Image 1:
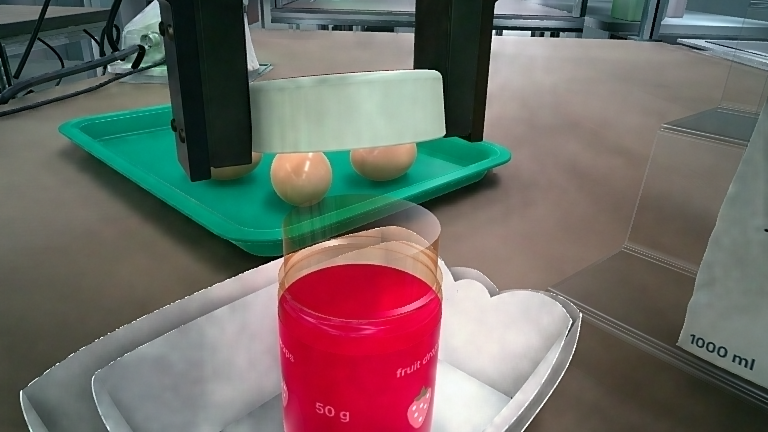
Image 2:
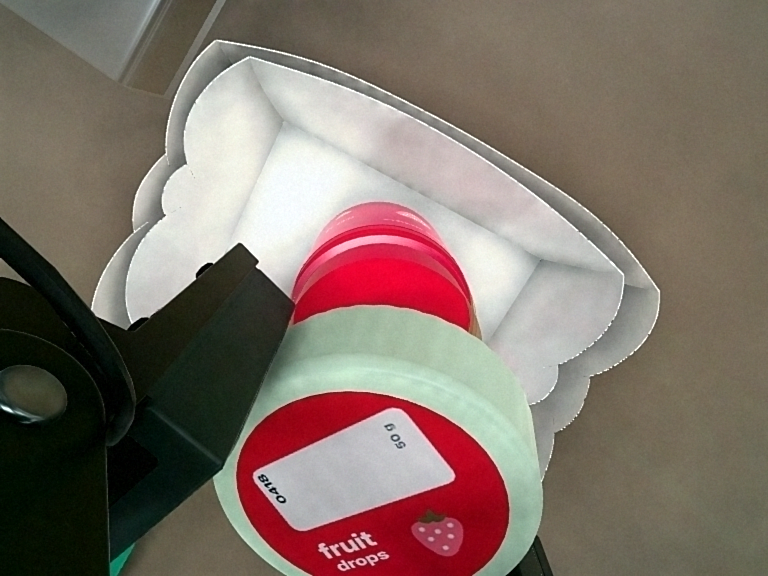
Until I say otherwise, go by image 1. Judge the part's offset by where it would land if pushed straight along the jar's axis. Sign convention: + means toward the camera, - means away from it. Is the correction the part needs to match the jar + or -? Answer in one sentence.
The correction is +.
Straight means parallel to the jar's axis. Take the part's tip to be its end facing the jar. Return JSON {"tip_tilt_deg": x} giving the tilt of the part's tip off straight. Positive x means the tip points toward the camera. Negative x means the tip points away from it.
{"tip_tilt_deg": 12}
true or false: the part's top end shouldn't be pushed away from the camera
true
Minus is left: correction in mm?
4.1 mm
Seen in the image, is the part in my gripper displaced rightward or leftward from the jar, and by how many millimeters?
Leftward, 4.1 mm
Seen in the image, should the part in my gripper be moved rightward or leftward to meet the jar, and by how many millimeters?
Rightward, 4.1 mm
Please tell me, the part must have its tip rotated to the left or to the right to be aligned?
To the left.
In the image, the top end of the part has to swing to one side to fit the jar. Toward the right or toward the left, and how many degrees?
Toward the right, 5°
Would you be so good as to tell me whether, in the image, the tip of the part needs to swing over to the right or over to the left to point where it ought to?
It needs to swing 5° over to the left.
